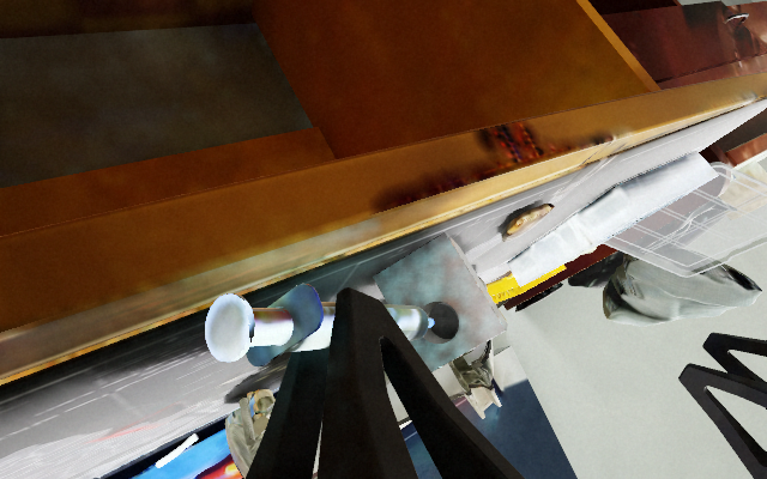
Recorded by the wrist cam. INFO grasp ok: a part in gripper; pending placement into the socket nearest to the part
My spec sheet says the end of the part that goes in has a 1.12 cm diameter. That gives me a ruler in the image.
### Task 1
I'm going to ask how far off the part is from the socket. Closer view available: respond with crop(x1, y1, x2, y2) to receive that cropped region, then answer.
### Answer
crop(370, 250, 490, 370)
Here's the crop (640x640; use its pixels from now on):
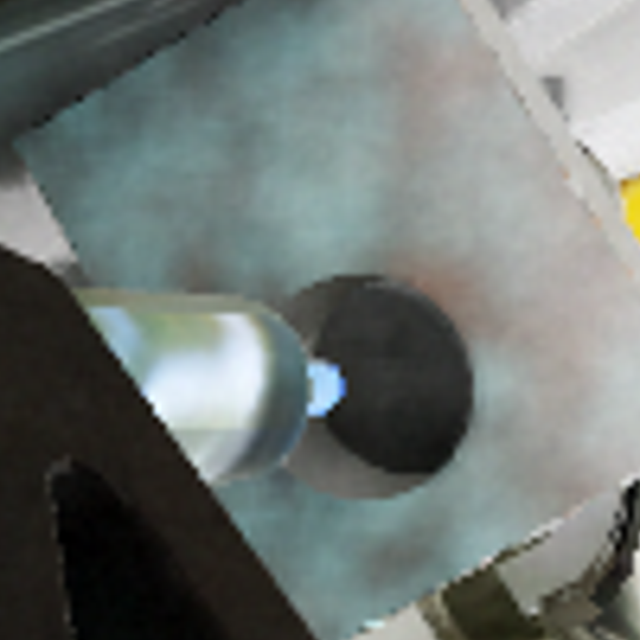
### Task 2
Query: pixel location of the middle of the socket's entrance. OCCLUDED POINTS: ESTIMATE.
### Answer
(361, 386)
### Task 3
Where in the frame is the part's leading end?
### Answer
(320, 385)
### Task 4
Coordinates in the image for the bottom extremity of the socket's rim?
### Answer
(362, 502)
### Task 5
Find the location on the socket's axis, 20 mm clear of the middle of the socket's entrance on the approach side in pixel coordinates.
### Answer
(308, 399)
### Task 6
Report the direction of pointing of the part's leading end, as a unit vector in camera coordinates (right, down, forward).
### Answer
[0.54, 0.14, 0.83]
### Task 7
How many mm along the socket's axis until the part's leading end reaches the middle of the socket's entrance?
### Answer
Hard to tell when looking along the axis: probably 0 to 17 mm. A side view would settle it.
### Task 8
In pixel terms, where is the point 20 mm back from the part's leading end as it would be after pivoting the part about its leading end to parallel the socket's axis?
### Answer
(260, 398)
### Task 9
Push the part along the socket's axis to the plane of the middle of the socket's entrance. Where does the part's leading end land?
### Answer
(335, 382)
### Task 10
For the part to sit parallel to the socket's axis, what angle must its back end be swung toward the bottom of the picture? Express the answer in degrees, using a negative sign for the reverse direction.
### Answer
1
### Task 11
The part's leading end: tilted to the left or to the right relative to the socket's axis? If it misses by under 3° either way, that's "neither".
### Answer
Right
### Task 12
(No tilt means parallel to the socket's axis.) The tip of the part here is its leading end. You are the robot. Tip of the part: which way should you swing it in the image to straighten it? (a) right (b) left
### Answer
b
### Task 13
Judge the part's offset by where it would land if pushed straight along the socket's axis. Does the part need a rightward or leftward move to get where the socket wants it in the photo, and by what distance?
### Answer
Rightward, 2 mm
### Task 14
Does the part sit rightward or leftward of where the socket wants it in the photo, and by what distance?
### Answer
Leftward, 2 mm
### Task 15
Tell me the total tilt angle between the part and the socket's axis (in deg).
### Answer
17°
